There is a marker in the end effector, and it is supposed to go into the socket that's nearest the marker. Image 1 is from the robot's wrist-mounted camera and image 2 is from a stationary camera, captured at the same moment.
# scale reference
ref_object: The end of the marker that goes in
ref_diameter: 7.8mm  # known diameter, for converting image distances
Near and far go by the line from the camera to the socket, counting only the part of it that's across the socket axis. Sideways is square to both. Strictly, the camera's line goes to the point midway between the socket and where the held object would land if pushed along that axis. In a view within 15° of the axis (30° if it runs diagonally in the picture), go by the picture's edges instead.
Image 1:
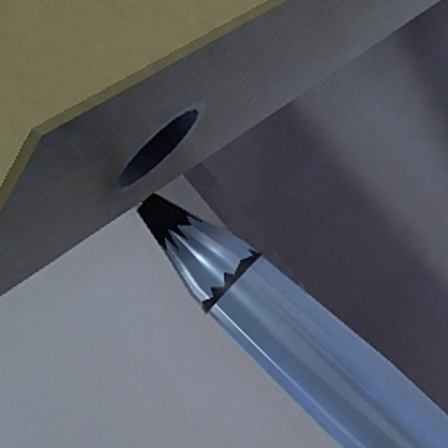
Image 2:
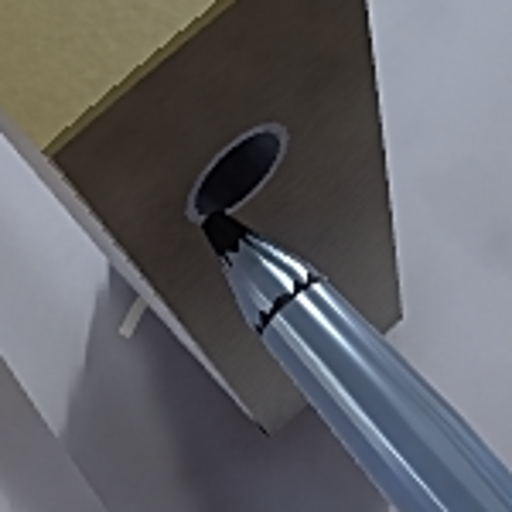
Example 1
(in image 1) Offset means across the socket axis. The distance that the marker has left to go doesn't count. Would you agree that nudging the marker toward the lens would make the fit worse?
No
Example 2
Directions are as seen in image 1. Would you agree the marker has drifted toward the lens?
No
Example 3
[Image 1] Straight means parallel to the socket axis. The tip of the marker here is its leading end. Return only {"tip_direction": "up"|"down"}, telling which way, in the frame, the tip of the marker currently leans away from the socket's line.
{"tip_direction": "down"}
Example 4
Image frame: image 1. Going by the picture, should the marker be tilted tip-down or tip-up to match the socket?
tip-up
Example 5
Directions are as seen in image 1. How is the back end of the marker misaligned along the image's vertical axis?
Tilted up
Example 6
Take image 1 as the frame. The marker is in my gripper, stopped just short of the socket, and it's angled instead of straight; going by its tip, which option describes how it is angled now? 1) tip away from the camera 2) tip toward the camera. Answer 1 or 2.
2
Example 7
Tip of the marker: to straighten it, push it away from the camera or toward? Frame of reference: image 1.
Away
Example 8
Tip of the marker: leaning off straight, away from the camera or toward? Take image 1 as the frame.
Toward
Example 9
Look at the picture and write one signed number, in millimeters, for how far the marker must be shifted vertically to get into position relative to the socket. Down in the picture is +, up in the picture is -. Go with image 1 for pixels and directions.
-4.0 mm
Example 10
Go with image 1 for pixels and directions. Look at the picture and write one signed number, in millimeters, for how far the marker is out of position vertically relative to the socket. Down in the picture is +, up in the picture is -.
+4.0 mm
